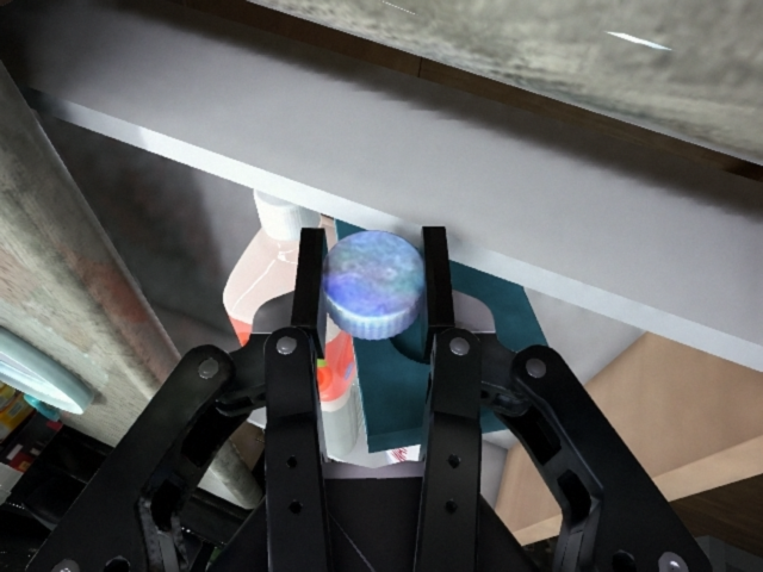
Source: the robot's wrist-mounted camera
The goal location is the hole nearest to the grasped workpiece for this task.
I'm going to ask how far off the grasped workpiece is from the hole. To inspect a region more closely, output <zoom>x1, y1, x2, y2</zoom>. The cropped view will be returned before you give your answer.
<zoom>190, 160, 530, 500</zoom>
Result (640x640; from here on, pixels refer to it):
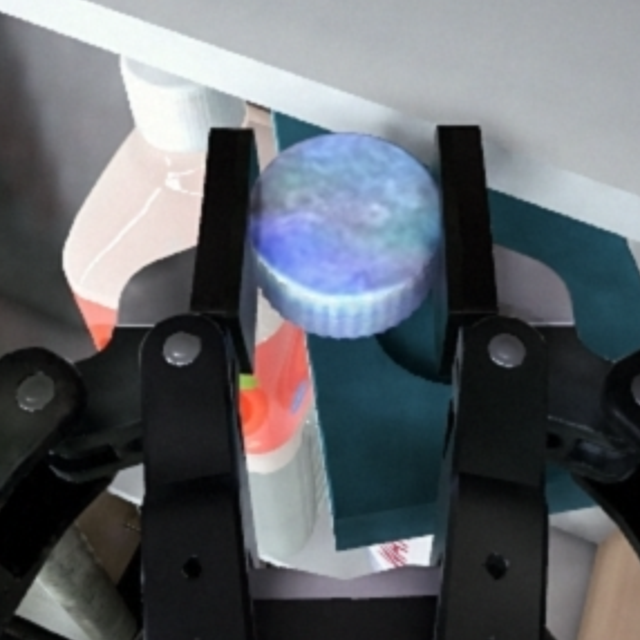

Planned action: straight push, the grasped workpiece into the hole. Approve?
No. Tilt the grasped workpiece's tail end 7° farther from the camera, pivoting on its leading end. Move the grasped workpiece 20.8 mm right and 5.3 mm farther from the camera. Then push it straight in.
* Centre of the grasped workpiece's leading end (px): (345, 253)
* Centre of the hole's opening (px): (454, 307)
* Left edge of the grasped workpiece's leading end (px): (252, 246)
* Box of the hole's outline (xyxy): [368, 238, 540, 384]
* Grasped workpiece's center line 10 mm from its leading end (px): (345, 223)
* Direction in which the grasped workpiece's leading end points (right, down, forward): [-0.01, 0.50, 0.87]
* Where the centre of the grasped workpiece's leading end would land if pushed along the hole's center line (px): (348, 324)
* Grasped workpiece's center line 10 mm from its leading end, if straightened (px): (344, 217)
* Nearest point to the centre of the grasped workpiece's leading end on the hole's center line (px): (464, 235)
